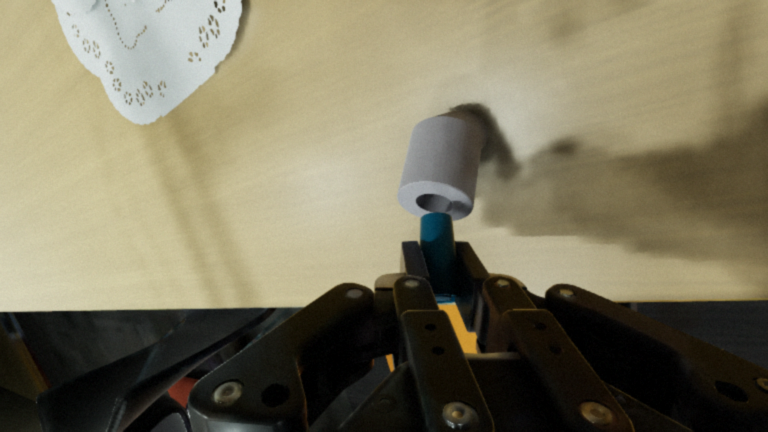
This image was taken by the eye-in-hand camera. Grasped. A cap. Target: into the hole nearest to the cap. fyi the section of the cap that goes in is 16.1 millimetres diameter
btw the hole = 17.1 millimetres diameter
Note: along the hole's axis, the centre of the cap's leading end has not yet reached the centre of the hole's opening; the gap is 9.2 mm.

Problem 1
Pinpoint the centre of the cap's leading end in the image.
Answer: (436, 218)

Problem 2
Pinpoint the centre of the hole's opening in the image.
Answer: (434, 203)

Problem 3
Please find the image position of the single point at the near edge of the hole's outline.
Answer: (435, 194)

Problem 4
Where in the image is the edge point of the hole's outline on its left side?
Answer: (415, 200)

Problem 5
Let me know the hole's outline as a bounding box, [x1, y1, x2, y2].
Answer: [415, 193, 453, 212]

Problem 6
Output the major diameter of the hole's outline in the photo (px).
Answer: 38 px

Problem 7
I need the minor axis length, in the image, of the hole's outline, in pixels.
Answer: 18 px

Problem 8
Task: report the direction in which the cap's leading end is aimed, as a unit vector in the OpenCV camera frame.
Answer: [0.02, -0.92, 0.40]

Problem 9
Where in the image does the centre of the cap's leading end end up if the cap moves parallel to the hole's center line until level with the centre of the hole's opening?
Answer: (439, 200)

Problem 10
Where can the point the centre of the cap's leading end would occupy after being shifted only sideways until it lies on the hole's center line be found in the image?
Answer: (431, 221)

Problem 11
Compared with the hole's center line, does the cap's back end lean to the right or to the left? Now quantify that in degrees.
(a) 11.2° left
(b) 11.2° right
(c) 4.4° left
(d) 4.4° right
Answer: b

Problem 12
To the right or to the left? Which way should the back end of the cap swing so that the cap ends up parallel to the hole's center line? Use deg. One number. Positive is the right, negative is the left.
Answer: -11.2

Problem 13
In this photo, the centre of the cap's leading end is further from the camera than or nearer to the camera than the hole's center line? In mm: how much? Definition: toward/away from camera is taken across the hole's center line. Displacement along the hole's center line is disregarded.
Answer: nearer, 3.9 mm

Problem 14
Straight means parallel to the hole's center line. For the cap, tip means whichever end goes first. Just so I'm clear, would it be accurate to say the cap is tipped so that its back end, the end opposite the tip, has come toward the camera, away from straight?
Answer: No
